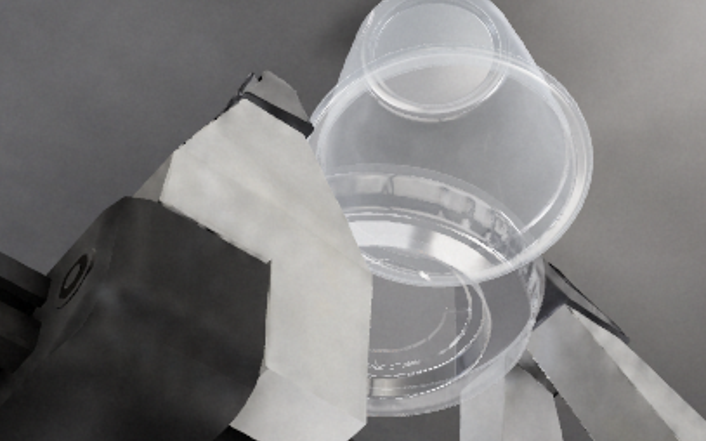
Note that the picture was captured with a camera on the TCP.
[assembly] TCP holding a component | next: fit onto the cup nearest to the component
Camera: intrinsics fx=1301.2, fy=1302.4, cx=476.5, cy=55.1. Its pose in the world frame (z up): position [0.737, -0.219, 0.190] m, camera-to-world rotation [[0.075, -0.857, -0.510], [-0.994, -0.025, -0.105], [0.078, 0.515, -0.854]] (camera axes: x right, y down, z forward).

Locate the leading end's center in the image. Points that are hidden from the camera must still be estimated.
[381, 283]

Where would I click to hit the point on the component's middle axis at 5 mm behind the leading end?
[378, 310]

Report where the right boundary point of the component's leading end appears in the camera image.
[545, 282]

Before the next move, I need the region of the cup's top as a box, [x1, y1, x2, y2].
[298, 49, 592, 288]

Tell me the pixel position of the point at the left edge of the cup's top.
[295, 185]

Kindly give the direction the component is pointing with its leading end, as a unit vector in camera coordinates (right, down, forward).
[0.00, -0.61, 0.79]

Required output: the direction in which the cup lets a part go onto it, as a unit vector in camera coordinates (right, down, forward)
[-0.08, -0.52, 0.85]

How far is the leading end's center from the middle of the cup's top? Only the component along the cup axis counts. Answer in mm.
9.8 mm

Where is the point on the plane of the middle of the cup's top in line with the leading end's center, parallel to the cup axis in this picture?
[380, 240]

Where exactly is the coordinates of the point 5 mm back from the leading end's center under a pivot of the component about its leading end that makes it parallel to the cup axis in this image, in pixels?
[381, 307]

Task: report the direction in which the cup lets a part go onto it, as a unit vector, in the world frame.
[0.00, 0.00, -1.00]

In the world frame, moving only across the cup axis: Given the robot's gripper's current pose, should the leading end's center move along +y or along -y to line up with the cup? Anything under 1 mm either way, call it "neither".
-y

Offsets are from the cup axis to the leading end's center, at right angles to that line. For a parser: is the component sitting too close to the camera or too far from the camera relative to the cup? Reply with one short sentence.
It is too far from the camera.

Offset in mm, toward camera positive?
-11.1 mm

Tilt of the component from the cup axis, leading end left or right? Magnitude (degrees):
right, 5°

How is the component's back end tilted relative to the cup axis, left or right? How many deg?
left, 5°

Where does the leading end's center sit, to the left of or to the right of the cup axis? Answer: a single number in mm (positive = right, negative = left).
-10.4

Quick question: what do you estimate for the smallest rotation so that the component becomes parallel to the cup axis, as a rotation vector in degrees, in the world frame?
[4, 7, 0]

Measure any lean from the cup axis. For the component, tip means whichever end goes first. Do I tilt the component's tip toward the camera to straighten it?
No.

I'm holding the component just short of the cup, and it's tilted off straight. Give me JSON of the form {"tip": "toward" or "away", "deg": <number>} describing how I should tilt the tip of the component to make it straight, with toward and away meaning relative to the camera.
{"tip": "away", "deg": 6}
